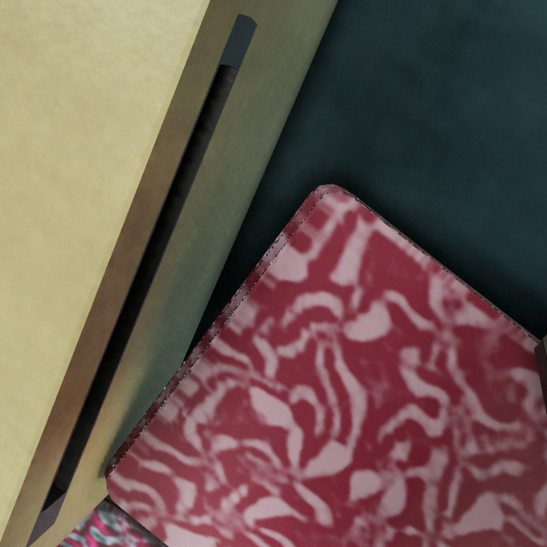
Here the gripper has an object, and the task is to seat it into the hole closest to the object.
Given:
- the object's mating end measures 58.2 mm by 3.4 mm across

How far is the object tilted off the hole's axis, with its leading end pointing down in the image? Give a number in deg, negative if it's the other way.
-10.3
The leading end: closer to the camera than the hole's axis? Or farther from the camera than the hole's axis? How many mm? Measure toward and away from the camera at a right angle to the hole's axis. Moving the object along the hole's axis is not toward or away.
Farther, 15 mm
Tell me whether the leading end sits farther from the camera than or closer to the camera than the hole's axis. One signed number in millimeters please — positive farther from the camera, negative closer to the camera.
15
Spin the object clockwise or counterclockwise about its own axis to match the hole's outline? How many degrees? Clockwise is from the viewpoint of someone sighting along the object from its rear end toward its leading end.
Clockwise, 1.3°
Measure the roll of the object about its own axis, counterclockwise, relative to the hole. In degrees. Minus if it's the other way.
1.3
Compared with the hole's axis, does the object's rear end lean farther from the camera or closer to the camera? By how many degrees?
Farther, 8.3°
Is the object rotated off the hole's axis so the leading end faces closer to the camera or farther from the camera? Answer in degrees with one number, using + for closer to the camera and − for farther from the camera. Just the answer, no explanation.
8.3
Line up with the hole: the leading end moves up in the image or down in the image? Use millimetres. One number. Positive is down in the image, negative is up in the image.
0
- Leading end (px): (200, 337)
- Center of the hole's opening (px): (134, 301)
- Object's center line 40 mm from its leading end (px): (429, 519)
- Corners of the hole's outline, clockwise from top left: (220, 64), (238, 66), (66, 491), (39, 515)
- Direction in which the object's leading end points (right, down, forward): [-0.79, -0.62, 0.03]
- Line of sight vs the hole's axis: 73.3°
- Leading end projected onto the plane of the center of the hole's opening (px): (161, 317)
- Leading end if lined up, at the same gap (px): (178, 325)
